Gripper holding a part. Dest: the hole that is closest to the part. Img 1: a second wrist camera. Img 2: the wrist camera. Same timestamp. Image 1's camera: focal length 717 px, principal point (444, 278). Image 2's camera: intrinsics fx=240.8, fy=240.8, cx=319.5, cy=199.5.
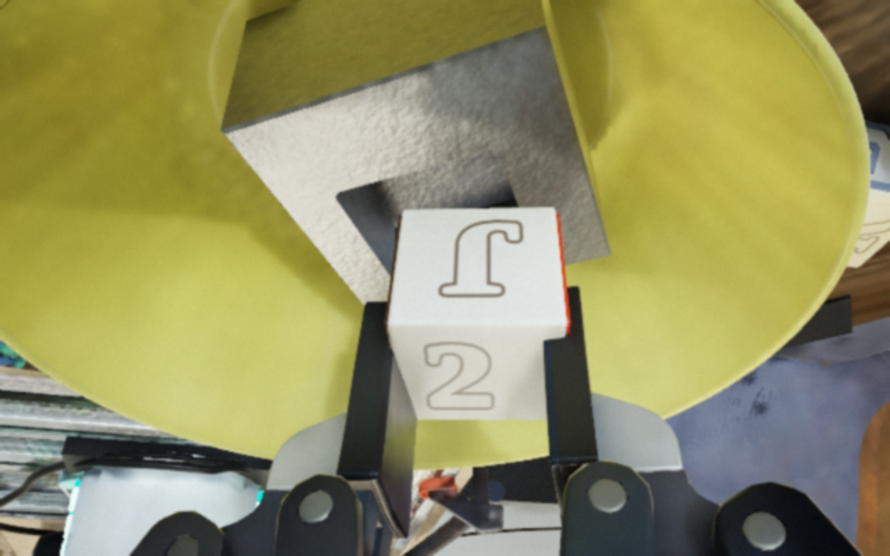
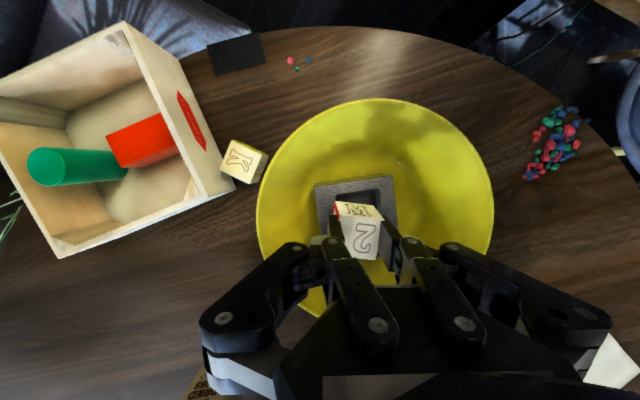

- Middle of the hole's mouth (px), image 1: (439, 223)
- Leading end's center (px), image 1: (479, 260)
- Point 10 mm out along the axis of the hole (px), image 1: (440, 257)
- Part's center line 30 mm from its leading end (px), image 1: (477, 376)
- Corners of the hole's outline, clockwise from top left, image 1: (331, 194), (494, 148), (537, 249), (395, 283)
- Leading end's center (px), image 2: (351, 220)
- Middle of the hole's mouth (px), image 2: (359, 212)
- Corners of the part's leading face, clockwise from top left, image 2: (334, 200), (374, 205), (367, 240), (328, 236)
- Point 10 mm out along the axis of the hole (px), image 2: (361, 214)
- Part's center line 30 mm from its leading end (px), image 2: (358, 237)
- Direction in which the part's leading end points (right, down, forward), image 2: [-0.04, -0.28, 0.96]
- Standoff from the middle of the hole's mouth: 15.2 mm
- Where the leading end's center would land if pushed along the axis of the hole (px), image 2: (348, 216)
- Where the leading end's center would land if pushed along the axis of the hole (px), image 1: (475, 206)
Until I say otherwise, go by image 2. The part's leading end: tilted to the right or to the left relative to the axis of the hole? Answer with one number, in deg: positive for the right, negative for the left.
-3
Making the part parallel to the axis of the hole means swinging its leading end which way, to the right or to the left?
Right
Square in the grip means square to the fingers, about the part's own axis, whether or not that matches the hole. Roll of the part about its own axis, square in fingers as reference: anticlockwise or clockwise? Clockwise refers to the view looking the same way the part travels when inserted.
Clockwise
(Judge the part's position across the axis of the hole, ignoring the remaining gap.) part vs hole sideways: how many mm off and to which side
9.0 mm, left
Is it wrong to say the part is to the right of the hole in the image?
Yes
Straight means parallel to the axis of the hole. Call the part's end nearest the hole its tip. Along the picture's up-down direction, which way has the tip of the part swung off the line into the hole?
Upward
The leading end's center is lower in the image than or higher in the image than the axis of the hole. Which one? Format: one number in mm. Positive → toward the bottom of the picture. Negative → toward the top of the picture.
3.8
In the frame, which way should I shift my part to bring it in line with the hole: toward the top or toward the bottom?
top
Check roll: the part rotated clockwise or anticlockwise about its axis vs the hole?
Clockwise
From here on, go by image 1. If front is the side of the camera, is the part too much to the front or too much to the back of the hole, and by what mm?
Too much to the front, 5.2 mm.
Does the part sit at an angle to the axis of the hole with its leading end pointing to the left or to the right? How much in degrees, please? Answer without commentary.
Right, 4°
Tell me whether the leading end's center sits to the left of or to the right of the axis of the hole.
Right
